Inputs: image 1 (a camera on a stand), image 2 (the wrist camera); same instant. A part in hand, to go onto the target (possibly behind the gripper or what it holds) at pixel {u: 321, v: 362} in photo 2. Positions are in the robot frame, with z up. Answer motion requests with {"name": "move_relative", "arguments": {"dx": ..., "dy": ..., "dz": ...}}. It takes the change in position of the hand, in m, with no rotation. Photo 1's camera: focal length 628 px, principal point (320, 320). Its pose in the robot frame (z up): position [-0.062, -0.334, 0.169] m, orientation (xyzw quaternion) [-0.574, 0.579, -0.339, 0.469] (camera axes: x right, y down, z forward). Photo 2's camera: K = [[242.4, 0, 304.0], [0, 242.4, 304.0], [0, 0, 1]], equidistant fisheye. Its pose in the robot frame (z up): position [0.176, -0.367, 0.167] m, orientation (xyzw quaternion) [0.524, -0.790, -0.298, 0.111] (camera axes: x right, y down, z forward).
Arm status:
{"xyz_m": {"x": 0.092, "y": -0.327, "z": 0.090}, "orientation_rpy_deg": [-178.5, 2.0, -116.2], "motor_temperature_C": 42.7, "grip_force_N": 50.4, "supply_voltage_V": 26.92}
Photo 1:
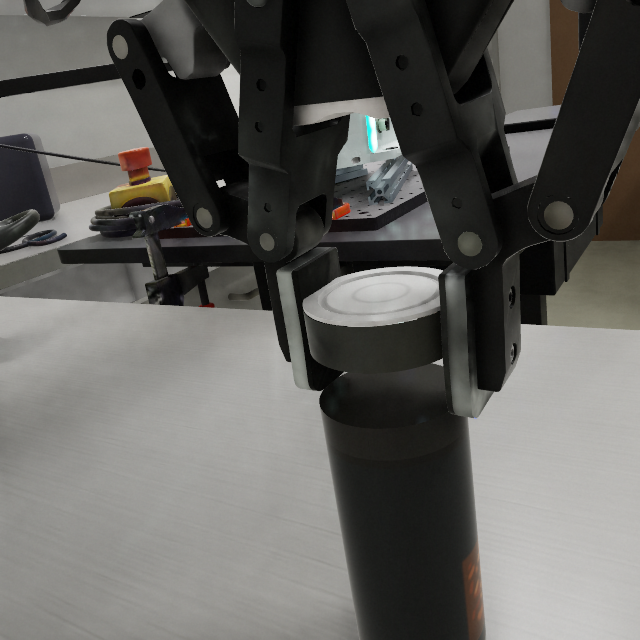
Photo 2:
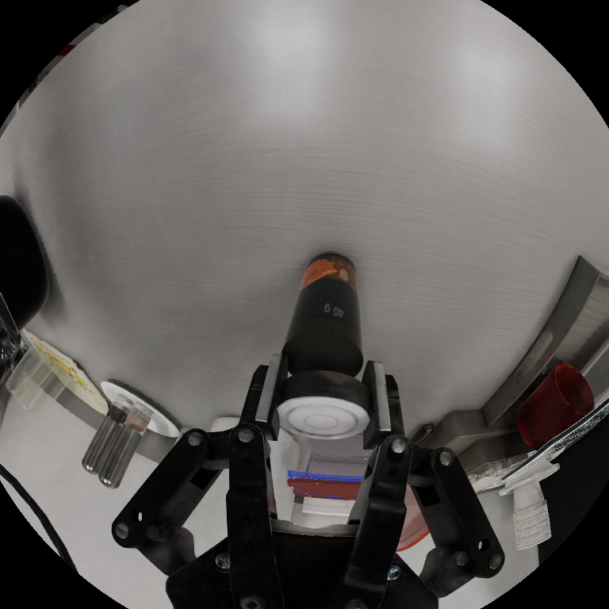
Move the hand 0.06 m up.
{"name": "move_relative", "arguments": {"dx": 0.000, "dy": 0.000, "dz": 0.060}}
